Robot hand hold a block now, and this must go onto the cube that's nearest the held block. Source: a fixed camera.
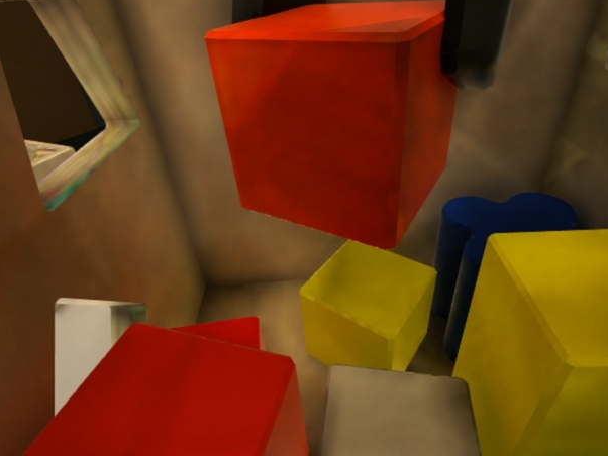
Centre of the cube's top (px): (368, 279)
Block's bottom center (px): (346, 187)
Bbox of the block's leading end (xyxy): [237, 145, 446, 256]
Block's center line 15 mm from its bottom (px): (344, 107)
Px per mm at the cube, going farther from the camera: 2.5
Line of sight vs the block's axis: 59°
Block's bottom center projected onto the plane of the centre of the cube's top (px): (348, 327)
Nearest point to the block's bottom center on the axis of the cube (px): (372, 148)
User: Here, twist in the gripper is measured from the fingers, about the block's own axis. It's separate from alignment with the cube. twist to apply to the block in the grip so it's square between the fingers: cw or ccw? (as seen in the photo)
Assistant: ccw
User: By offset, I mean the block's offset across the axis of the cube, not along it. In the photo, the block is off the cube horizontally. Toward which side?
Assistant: The left side
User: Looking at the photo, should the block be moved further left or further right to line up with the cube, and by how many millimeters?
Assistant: Further right, 5 mm
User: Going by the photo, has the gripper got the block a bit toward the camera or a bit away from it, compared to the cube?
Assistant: A bit toward the camera, 17 mm.
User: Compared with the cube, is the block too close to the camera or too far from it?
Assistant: Too close
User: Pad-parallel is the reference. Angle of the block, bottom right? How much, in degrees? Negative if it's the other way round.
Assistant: 0
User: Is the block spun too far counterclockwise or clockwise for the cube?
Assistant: Counterclockwise
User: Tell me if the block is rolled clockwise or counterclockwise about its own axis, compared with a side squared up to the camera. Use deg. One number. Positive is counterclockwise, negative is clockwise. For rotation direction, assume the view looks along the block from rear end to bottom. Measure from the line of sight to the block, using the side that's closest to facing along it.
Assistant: -27
